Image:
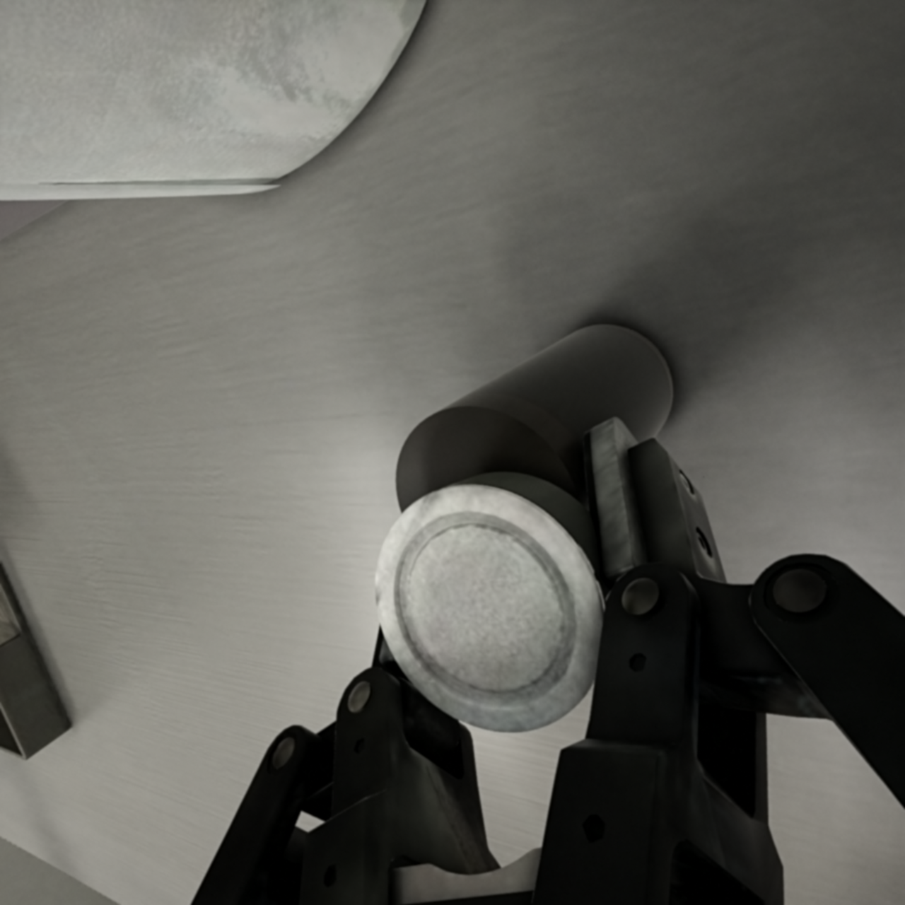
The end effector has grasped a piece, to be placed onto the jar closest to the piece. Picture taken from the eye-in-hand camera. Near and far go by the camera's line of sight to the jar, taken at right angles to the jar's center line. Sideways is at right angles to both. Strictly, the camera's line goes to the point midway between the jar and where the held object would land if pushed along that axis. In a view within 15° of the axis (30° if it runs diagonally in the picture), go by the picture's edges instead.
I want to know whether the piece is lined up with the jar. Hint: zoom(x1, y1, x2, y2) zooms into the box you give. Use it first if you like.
zoom(320, 270, 870, 820)
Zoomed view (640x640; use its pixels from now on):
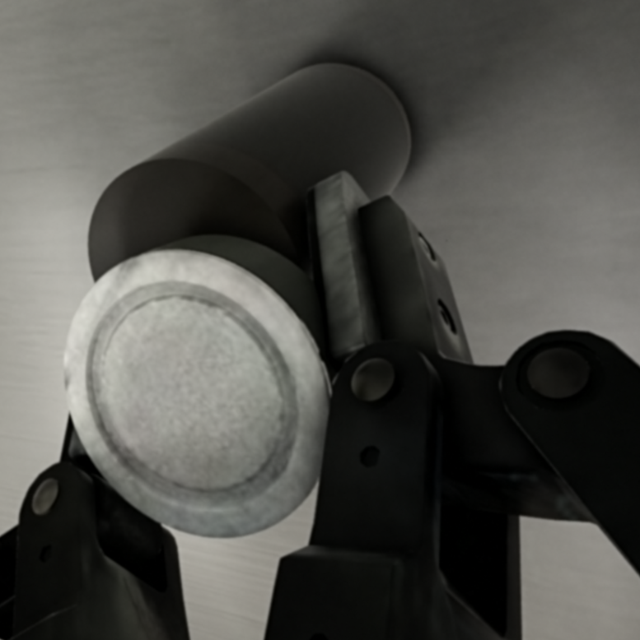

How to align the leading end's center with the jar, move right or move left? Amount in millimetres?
14.0 mm left

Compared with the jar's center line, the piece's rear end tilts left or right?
Left

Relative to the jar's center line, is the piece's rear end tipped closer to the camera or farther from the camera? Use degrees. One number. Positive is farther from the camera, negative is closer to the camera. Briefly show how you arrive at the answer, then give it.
If it were straight, the piece would be seen about 40° from end-on
It's seen about 30° from end-on
Its rear end leans 40 - 30 = 10° closer to the camera, so its leading end points farther from the camera
Answer: -10
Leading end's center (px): [222, 366]
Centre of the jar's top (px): [188, 273]
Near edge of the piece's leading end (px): [312, 279]
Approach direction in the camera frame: [0.48, -0.34, 0.81]
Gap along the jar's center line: 12.6 mm
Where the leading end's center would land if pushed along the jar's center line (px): [252, 328]
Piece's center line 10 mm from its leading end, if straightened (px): [193, 402]
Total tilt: 13°
